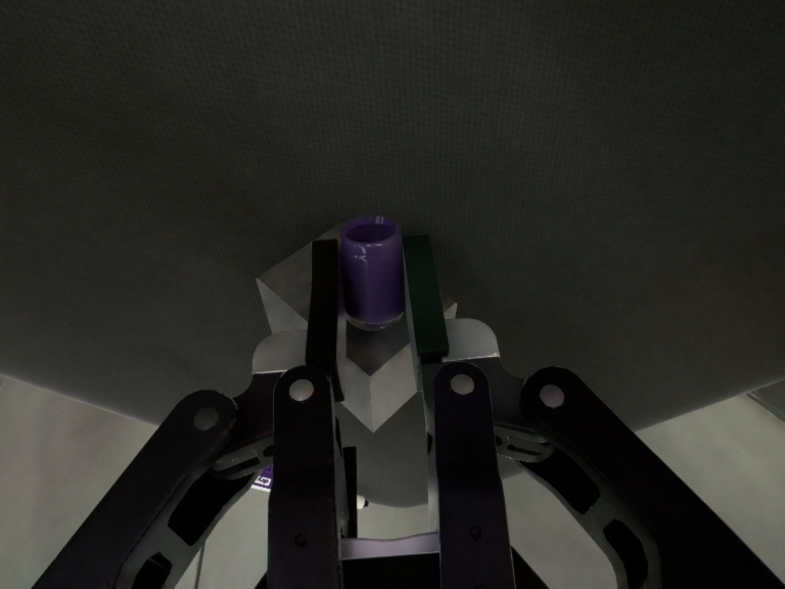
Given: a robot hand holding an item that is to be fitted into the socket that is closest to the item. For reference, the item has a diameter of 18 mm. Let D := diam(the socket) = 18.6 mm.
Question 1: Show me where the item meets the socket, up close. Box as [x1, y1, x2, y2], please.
[270, 150, 520, 400]
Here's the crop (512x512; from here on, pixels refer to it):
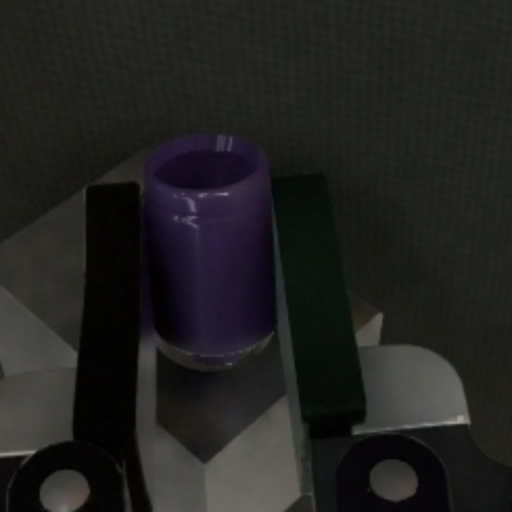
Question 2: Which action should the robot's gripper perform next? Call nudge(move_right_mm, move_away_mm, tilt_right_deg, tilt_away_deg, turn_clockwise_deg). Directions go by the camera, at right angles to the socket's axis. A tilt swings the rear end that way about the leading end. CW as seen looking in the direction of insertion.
nudge(-0.8, 7.5, 2, -14, 0)
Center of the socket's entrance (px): [212, 319]
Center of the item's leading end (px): [218, 345]
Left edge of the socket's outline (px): [149, 321]
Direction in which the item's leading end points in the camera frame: [0.04, 0.80, 0.59]
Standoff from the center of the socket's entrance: 3.5 mm
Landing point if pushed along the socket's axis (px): [218, 360]
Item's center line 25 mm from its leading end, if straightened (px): [214, 224]
